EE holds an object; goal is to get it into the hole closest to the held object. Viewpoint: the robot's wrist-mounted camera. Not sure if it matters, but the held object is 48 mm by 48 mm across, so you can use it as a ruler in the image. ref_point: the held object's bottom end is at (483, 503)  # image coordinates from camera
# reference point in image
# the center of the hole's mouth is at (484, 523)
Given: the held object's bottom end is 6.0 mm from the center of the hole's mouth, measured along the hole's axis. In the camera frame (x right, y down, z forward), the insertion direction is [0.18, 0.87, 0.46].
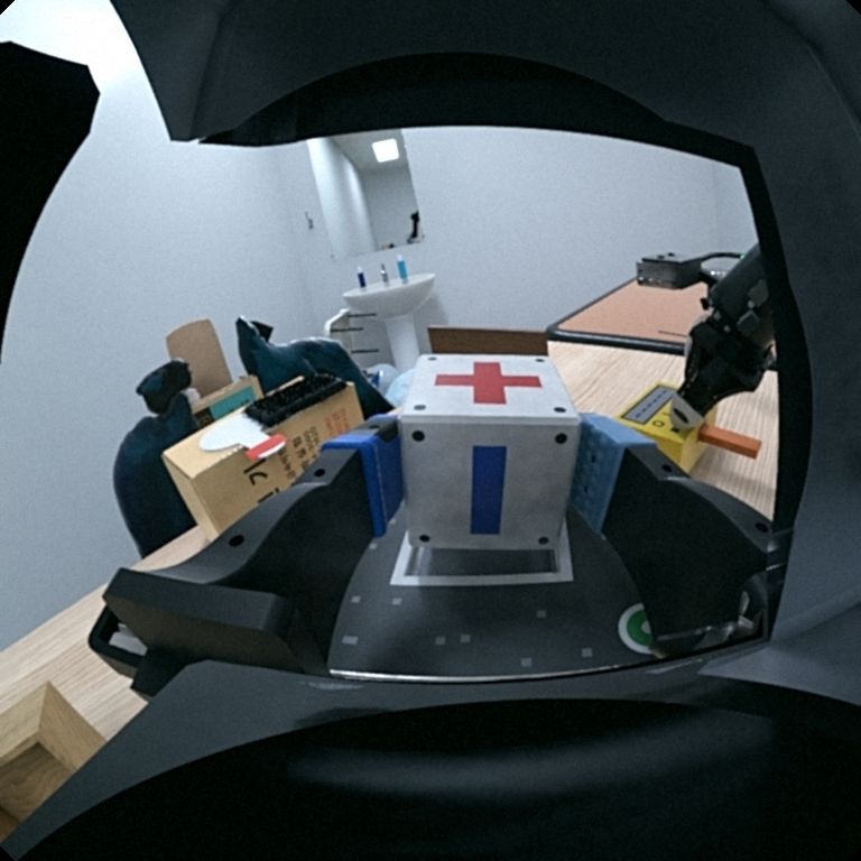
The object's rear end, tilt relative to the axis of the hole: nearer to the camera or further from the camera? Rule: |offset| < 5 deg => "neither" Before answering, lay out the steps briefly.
If it were straight, the object would be seen about 52° from end-on
It's seen about 50° from end-on
Its rear end leans 52 - 50 = 2° nearer to the camera, so its lower end points further from the camera
Answer: neither
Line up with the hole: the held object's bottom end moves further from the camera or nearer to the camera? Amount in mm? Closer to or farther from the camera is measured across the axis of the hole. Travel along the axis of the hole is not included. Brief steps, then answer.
Lower end at (483, 503), hole at (484, 523)
Gap along the axis ≈ 6.0 mm
Pushed straight in, it lands at (484, 516)
Its miss has a component of 7.2 px further from the camera
Scale that way ≈ 1.77 px/mm
Offset = 7.2 / 1.77 = 4.1 mm
Answer: nearer, 4.1 mm
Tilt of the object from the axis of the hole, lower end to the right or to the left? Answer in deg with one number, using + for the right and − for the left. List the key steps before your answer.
Lower end at (483, 503)
30 mm back along its center line: (486, 432)
If it were straight, that would be at (472, 431)
The difference has a component of 14.0 px to the right
At about 3.1 px/mm, that's 14.0 / 3.1 = 4.5 mm
Its rear end leans asin(4.5 / 30) = 9° that way, so its lower end points to the left
Answer: -9
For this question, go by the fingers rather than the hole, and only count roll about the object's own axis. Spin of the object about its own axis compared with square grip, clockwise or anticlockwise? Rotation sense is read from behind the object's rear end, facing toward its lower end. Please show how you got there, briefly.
Across its lower end, its midline runs from (417, 501) to (548, 504)
Square in the fingers, that would run from (416, 504) to (548, 502)
So it's rolled about 3° clockwise
Answer: clockwise
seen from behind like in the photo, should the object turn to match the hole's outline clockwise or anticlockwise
clockwise
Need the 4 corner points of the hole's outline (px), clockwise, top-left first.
(429, 486), (549, 478), (559, 571), (404, 575)
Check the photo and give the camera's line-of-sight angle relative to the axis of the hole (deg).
49 deg
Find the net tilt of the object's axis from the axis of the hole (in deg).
9 deg
